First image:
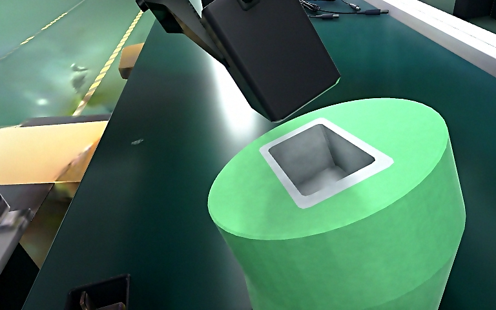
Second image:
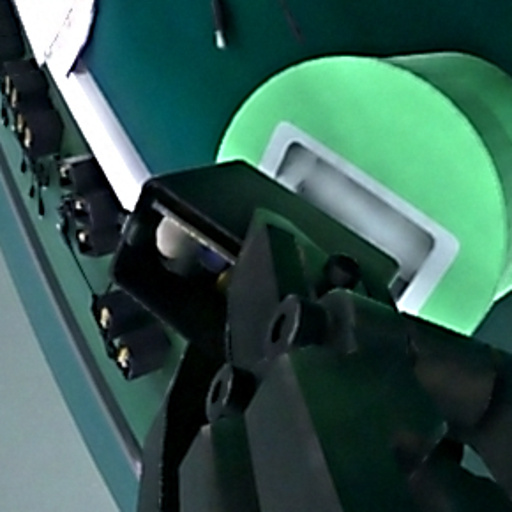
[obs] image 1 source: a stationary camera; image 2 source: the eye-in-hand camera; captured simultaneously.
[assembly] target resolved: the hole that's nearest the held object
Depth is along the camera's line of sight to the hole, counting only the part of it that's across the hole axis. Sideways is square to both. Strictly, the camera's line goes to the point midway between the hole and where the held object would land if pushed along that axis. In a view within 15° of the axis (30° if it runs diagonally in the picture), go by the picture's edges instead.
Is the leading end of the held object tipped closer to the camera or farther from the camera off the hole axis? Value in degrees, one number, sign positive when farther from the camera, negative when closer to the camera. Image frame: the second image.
10.3
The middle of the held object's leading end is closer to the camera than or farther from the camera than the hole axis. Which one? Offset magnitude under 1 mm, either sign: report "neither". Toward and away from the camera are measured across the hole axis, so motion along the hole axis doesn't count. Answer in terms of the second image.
neither
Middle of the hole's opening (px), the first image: [313, 153]
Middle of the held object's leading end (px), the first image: [290, 97]
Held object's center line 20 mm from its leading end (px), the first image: [262, 50]
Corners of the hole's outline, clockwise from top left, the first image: [266, 149], [320, 122], [378, 160], [304, 198]
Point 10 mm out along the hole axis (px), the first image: [304, 132]
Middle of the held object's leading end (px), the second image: [295, 250]
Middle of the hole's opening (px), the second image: [341, 226]
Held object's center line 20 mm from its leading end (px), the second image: [261, 271]
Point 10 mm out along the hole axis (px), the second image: [324, 234]
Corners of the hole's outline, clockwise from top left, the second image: [291, 137], [439, 239], [388, 316], [256, 214]
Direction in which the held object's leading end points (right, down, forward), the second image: [0.45, -0.18, 0.87]
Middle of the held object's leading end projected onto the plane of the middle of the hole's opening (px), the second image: [341, 226]
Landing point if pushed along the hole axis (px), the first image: [313, 153]
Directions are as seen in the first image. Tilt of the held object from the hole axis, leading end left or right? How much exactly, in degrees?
9.1 degrees right
